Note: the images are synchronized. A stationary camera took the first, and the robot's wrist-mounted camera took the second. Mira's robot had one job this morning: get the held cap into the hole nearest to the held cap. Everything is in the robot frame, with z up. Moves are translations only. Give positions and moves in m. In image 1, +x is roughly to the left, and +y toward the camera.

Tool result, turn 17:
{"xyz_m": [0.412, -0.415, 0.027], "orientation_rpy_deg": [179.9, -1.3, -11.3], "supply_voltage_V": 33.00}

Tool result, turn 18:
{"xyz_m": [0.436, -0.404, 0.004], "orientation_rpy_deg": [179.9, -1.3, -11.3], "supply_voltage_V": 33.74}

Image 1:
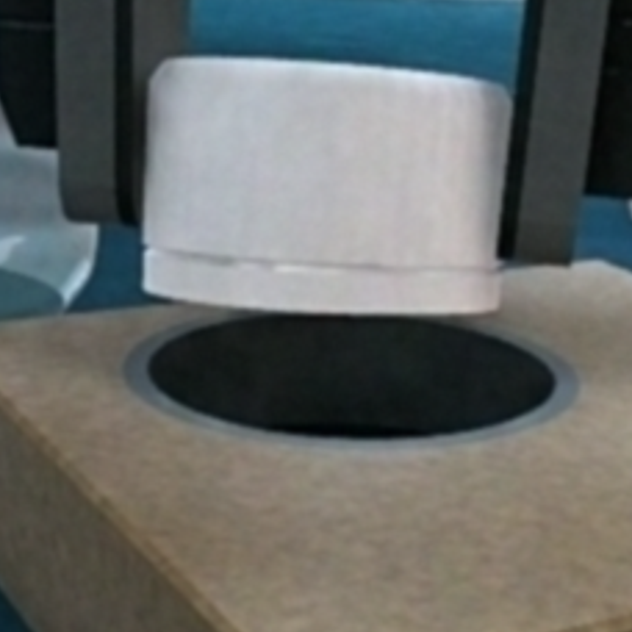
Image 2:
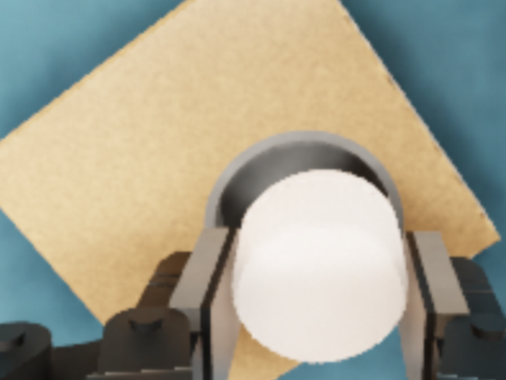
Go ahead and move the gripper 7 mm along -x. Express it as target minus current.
[-0.007, 0.000, 0.000]
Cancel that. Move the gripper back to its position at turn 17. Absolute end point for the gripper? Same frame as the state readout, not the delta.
[0.412, -0.415, 0.027]
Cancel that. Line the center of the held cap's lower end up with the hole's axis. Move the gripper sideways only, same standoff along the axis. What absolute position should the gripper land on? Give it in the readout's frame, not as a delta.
[0.433, -0.403, 0.004]
